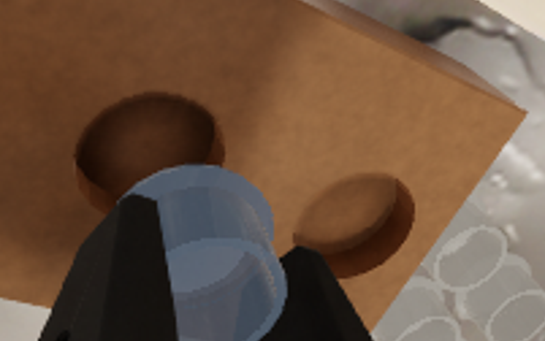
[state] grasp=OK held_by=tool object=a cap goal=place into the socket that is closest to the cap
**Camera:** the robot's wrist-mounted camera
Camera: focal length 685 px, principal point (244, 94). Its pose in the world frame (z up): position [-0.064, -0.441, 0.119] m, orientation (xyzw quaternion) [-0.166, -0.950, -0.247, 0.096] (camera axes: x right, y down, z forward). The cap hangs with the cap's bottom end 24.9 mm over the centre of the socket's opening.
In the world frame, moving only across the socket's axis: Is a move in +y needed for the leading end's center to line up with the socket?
yes

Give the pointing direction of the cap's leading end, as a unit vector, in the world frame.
[-0.02, 0.01, -1.00]

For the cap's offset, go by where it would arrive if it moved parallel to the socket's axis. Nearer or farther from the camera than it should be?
nearer

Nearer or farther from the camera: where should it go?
farther

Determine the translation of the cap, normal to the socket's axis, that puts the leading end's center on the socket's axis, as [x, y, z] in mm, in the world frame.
[2.2, 3.0, 0.0]

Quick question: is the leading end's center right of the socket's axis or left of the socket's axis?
right

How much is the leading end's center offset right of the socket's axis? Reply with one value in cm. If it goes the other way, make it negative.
0.2

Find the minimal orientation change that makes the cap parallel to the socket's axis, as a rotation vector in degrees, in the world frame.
[-1, -1, 0]

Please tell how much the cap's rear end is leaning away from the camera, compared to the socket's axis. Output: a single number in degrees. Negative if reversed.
-0.4

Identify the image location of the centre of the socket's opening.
(151, 160)

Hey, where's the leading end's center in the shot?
(187, 235)

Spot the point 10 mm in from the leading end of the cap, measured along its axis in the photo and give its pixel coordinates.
(202, 286)

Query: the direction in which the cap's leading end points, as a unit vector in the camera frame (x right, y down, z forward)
[-0.25, -0.44, 0.87]

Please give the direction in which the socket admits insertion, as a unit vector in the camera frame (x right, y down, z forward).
[-0.26, -0.44, 0.86]

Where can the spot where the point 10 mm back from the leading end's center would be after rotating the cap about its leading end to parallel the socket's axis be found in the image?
(203, 286)

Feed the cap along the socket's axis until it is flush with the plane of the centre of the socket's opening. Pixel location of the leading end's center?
(158, 141)
